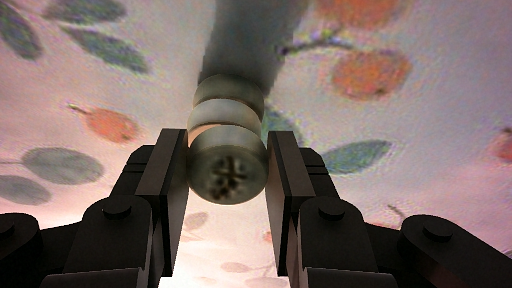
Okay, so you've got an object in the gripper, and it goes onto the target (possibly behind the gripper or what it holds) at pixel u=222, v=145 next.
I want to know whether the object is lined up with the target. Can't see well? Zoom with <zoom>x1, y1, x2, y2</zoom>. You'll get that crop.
<zoom>140, 30, 320, 210</zoom>
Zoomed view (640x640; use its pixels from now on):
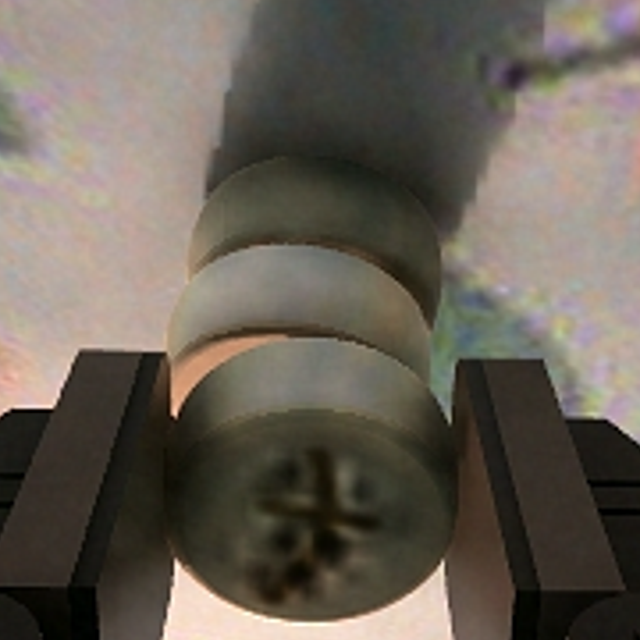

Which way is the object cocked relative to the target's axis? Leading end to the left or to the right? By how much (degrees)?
left, 4°

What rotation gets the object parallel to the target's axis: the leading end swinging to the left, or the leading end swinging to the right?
right

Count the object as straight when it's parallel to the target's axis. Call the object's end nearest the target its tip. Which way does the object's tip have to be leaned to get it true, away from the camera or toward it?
Toward

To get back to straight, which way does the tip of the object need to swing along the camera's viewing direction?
Toward the camera

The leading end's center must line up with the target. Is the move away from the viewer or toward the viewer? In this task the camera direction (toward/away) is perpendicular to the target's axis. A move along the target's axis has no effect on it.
away

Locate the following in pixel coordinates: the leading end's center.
(311, 446)

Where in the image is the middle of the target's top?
(291, 409)

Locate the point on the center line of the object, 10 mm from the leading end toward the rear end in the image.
(311, 525)

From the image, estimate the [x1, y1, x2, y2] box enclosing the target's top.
[162, 326, 423, 481]

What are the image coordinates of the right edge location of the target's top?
(422, 425)

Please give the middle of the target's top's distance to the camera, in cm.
13.0 cm

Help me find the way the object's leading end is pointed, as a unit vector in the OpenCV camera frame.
[-0.05, -0.60, 0.80]

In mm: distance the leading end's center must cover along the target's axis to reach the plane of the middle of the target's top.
7.1 mm

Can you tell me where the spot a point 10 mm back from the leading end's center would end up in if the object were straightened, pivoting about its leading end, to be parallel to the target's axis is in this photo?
(299, 548)

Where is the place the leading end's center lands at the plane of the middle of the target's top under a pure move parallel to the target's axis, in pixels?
(319, 380)
